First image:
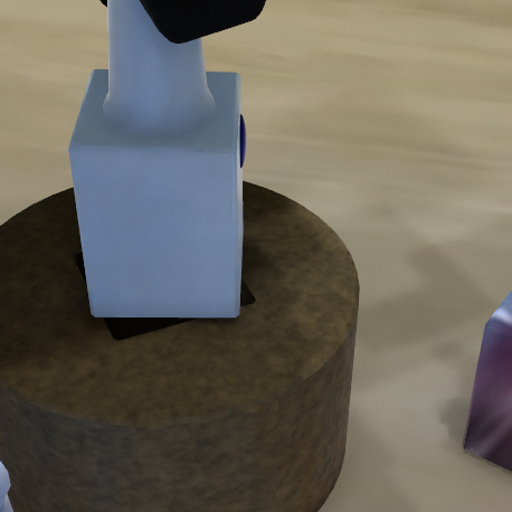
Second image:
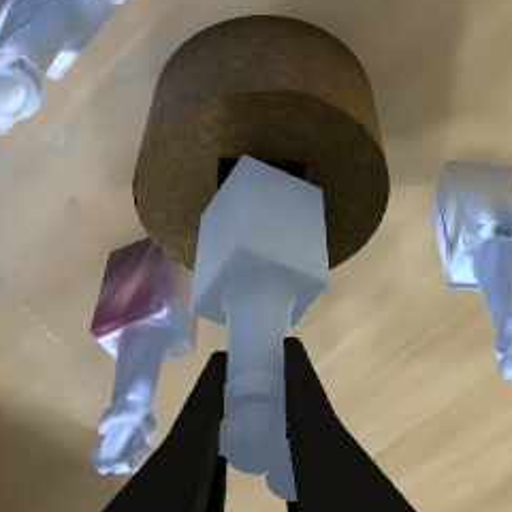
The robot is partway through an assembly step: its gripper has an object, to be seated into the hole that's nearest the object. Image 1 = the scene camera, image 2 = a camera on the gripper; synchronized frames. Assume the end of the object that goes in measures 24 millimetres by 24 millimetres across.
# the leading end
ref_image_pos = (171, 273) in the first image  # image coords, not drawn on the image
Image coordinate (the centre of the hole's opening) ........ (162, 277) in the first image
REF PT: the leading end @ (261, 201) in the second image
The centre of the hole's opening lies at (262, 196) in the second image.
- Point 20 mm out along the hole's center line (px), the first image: (156, 180)
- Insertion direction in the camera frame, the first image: [-0.07, 0.78, 0.62]
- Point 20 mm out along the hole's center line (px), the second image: (261, 251)
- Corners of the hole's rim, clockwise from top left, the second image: (218, 156), (314, 162), (303, 233), (213, 228)
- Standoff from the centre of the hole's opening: 0.5 mm
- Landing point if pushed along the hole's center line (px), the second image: (261, 200)
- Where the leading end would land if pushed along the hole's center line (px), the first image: (171, 276)
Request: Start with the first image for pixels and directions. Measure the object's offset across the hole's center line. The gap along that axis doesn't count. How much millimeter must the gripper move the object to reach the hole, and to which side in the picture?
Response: 1.5 mm to the left
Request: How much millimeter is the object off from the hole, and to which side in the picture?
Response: 1.5 mm to the right
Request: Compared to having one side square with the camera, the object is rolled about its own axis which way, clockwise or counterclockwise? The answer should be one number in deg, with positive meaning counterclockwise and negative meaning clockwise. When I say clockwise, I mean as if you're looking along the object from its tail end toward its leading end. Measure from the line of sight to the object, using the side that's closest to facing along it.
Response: -7
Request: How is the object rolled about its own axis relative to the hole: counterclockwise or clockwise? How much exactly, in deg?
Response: Clockwise, 25 degrees
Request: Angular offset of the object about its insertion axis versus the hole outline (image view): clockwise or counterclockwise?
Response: clockwise
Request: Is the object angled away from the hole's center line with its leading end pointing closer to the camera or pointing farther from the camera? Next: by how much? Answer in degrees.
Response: Farther, 1 degree
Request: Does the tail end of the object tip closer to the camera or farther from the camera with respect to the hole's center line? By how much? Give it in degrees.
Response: Closer, 1 degree
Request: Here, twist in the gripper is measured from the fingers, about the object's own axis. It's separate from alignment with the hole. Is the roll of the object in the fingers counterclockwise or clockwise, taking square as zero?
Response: Clockwise
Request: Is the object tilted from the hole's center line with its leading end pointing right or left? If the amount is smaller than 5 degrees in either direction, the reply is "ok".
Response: ok
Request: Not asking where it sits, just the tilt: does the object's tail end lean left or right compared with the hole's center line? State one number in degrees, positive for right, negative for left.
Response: -1
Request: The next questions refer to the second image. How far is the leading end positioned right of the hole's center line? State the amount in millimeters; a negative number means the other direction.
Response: -0.2
